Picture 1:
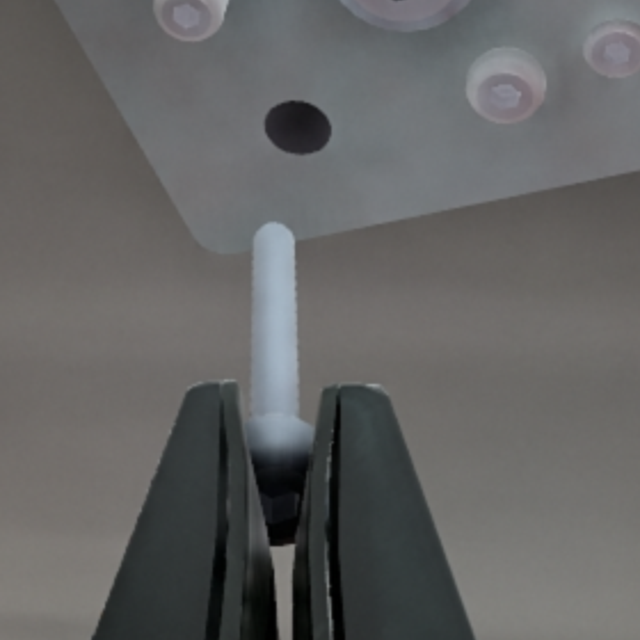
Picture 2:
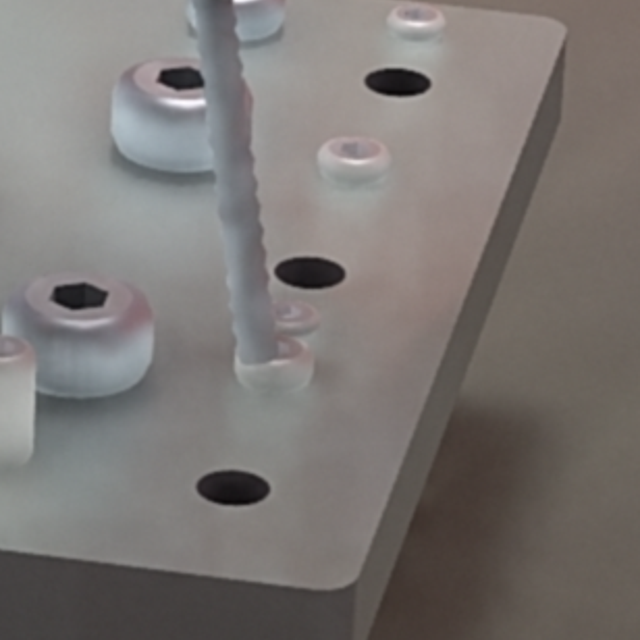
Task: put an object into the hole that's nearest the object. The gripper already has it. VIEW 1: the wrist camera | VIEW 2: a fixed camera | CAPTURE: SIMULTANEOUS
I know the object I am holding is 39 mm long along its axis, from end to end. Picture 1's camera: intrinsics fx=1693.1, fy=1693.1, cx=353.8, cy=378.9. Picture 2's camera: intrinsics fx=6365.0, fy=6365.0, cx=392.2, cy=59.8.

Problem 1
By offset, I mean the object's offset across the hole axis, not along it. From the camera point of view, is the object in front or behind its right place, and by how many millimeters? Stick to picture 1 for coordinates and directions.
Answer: Behind, 2 mm
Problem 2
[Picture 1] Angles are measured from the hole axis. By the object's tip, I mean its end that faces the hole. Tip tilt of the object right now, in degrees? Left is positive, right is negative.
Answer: +5°
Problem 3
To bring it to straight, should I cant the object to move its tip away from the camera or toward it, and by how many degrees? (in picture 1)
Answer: Tip toward the camera, 18°
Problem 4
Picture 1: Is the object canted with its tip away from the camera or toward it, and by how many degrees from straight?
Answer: Tip away from the camera, 18°
